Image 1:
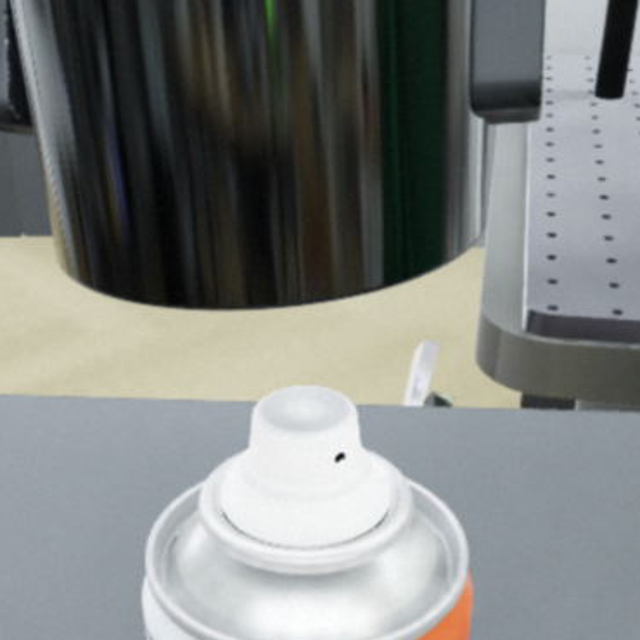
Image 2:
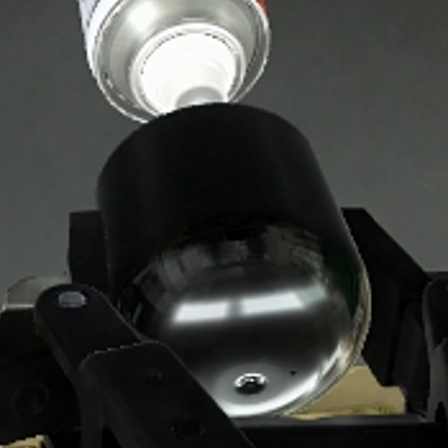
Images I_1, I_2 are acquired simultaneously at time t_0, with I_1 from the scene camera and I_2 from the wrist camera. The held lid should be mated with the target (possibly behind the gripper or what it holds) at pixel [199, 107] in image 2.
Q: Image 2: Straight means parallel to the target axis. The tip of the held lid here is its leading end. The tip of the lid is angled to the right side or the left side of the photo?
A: It is angled to the right side.

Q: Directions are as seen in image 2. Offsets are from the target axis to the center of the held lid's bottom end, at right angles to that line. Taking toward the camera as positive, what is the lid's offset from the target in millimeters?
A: -3.6 mm

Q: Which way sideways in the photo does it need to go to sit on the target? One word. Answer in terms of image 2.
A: right

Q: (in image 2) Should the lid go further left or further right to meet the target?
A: right

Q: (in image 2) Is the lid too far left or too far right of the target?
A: left

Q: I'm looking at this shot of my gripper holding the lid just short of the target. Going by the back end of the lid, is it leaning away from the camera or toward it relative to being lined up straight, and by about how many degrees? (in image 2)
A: Toward the camera, 4°

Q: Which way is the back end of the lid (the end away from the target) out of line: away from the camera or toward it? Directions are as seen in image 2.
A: Toward it

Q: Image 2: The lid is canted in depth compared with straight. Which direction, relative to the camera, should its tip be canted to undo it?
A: Toward the camera
